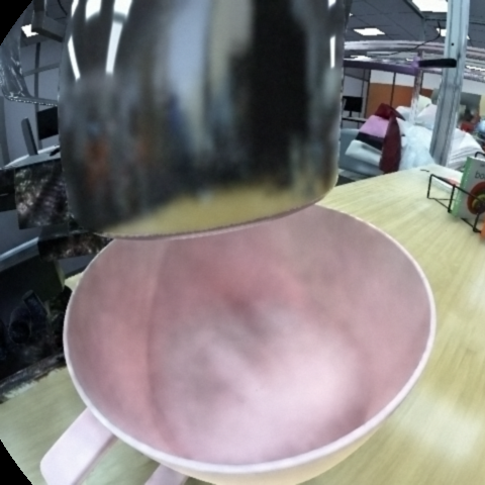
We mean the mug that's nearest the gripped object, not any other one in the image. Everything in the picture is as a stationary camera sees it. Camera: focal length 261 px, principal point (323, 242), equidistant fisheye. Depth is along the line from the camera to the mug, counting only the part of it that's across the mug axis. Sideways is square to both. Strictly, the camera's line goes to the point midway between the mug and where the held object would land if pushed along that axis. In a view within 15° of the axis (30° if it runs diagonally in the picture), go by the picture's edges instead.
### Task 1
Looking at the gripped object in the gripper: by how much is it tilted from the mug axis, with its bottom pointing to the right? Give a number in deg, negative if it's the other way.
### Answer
0
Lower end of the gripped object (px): (202, 177)
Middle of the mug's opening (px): (240, 264)
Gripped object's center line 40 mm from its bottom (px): (203, 35)
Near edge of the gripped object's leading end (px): (195, 242)
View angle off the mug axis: 55°
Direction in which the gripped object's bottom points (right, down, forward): [-0.08, 0.86, 0.50]
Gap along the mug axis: 29 mm
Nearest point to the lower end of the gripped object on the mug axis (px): (234, 177)
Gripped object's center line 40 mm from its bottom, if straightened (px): (204, 35)
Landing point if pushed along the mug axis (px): (212, 263)
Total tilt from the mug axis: 0°
